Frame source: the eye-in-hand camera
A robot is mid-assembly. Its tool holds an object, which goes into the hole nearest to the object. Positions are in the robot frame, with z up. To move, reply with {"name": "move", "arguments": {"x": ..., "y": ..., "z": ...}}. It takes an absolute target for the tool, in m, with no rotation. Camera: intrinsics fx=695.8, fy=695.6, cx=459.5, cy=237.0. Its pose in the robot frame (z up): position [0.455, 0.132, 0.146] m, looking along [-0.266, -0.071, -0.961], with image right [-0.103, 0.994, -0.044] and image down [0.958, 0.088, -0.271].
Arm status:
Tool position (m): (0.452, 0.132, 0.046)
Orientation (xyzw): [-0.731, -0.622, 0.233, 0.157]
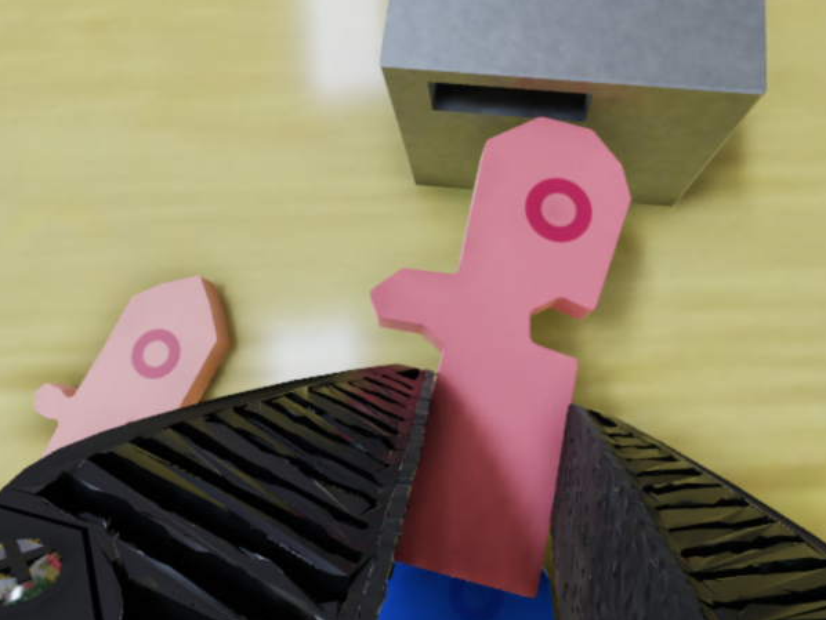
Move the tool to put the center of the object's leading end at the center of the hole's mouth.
{"name": "move", "arguments": {"x": 0.448, "y": 0.123, "z": 0.046}}
